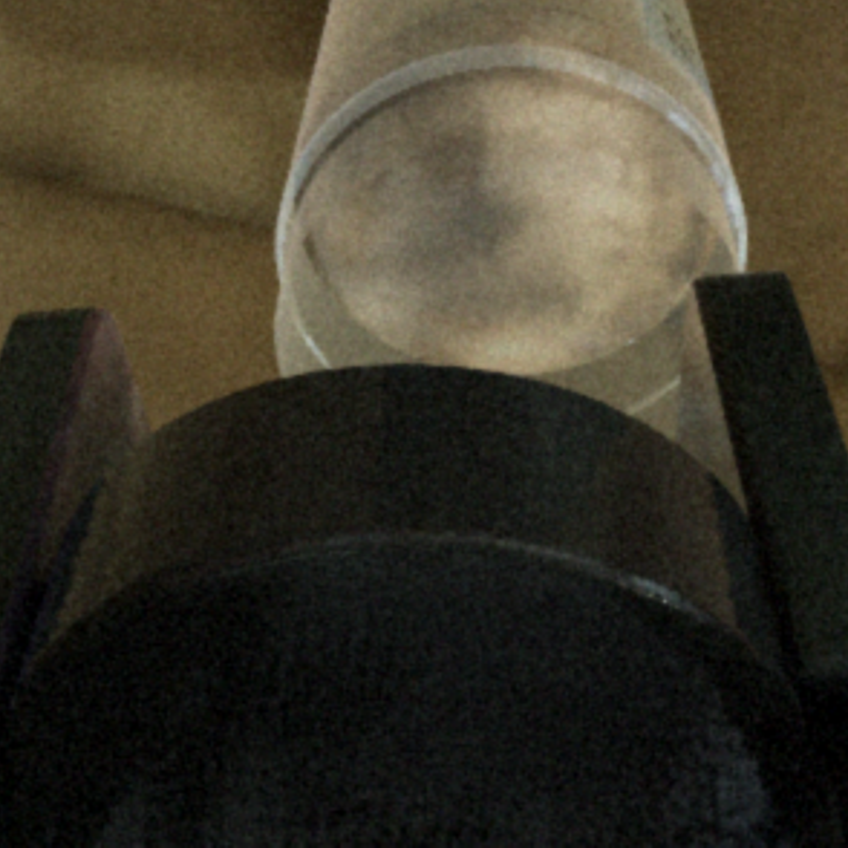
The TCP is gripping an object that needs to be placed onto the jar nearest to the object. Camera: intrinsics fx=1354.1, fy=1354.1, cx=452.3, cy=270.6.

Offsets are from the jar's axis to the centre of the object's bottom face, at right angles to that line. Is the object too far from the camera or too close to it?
Too close to the camera, by 2.3 mm.
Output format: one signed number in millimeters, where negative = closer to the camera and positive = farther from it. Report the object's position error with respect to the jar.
-2.3
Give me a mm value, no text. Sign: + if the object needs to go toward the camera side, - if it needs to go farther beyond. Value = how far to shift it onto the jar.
-2.3
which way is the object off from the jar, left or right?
left
